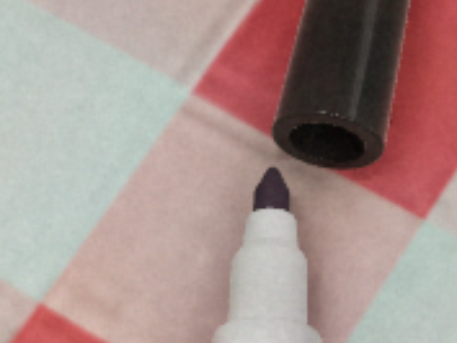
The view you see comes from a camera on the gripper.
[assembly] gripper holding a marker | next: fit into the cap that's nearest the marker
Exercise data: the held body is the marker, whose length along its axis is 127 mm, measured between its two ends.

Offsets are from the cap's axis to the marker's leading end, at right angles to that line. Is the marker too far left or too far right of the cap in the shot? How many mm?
Left, 6.7 mm

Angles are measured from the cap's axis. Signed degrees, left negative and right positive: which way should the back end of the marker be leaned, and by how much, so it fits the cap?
-10°

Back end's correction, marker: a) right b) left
b

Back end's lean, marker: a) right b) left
a

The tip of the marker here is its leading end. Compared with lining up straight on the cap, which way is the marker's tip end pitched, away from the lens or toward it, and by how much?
Away from the lens, 3°
